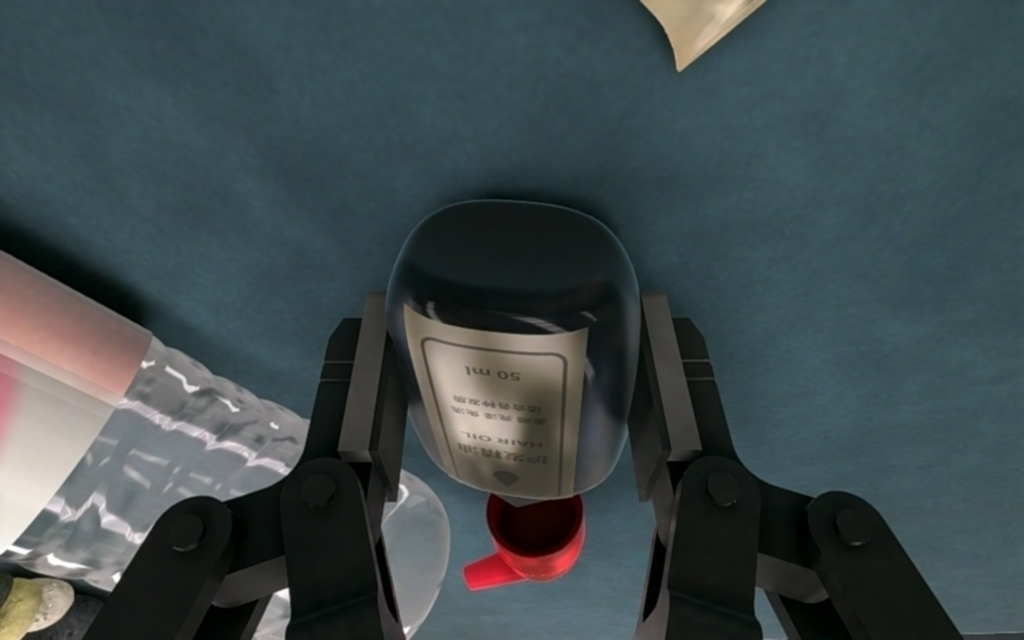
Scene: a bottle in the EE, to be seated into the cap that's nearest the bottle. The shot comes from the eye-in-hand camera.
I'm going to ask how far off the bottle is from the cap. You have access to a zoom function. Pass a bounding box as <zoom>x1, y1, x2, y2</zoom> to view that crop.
<zoom>280, 200, 690, 610</zoom>
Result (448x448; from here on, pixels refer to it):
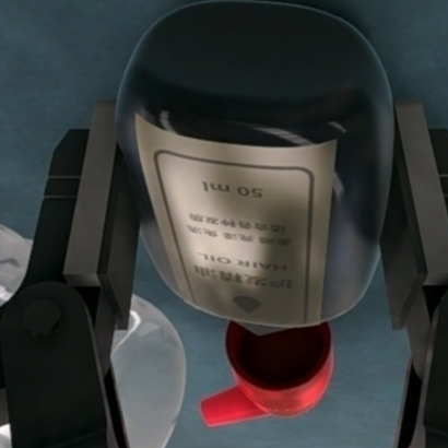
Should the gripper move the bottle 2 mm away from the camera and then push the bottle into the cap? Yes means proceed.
No. That move goes the wrong way. Swing the bottle's rear end 4° left and 5° away from the camera, pivoting on its leading end. Move the bottle 2 mm toward the camera. Then guide it straight in.
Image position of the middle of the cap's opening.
(277, 337)
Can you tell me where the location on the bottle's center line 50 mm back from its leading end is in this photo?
(259, 185)
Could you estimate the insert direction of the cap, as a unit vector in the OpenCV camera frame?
[0.12, 0.66, 0.74]
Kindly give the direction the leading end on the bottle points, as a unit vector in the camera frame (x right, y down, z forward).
[0.05, 0.60, 0.80]
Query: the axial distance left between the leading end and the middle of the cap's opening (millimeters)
27 mm
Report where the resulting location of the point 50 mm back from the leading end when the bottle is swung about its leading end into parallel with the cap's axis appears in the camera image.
(240, 172)
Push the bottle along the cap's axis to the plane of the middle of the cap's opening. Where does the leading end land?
(276, 332)
